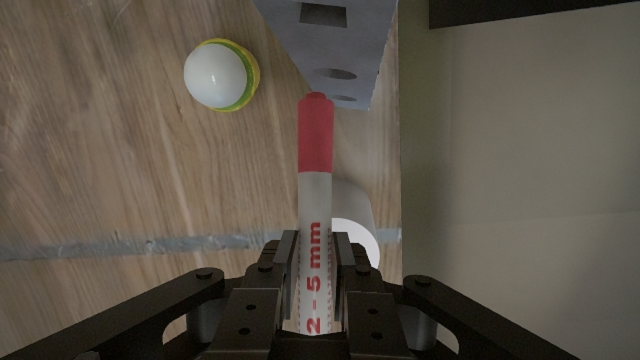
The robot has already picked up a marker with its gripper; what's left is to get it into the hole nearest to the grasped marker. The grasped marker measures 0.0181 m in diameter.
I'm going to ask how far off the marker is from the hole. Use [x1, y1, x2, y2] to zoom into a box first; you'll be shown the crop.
[200, 10, 450, 260]
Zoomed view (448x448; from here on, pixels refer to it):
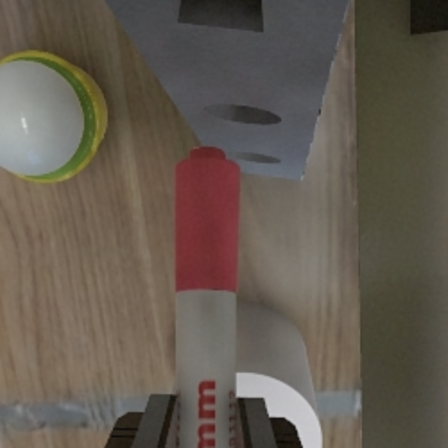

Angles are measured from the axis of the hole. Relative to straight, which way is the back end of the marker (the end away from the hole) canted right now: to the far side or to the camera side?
Camera side

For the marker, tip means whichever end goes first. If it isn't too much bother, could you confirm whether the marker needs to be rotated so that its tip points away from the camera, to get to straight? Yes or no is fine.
No

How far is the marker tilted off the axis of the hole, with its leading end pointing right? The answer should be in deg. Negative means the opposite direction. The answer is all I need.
-8

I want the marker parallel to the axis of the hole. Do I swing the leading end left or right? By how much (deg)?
Right, 8°
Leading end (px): [207, 151]
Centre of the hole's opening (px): [243, 114]
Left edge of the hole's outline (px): [204, 108]
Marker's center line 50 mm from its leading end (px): [206, 337]
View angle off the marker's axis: 70°
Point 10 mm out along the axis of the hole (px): [237, 152]
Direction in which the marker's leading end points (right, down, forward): [0.00, -0.99, 0.11]
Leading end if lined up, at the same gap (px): [236, 156]
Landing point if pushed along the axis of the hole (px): [213, 110]
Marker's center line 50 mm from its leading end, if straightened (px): [180, 333]
